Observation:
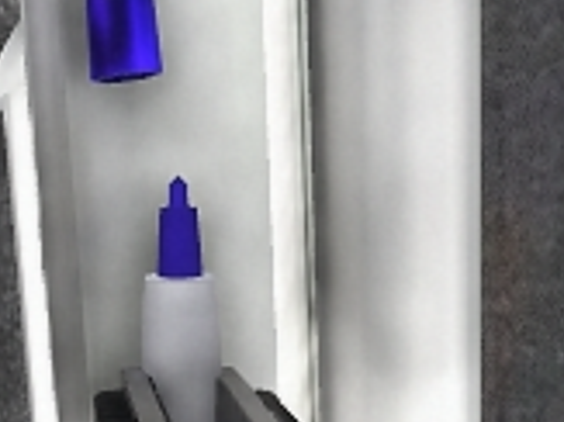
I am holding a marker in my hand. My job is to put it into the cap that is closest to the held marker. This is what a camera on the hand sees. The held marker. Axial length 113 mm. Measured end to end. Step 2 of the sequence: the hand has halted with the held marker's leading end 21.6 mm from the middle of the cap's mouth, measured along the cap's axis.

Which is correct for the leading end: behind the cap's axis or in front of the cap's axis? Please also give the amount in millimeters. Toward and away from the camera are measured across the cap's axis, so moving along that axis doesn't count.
Hard to tell from this view: probably between 8 mm in front and 16 mm behind. I'd look again from closer, or from another side.
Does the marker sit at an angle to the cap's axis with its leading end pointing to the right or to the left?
Right
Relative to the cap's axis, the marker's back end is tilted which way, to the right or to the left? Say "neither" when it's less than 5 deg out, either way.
neither
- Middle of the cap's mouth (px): [126, 77]
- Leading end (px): [177, 175]
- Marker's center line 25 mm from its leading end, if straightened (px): [187, 288]
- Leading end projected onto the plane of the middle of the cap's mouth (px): [168, 73]
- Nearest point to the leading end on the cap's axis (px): [136, 179]
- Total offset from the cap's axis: 9 mm
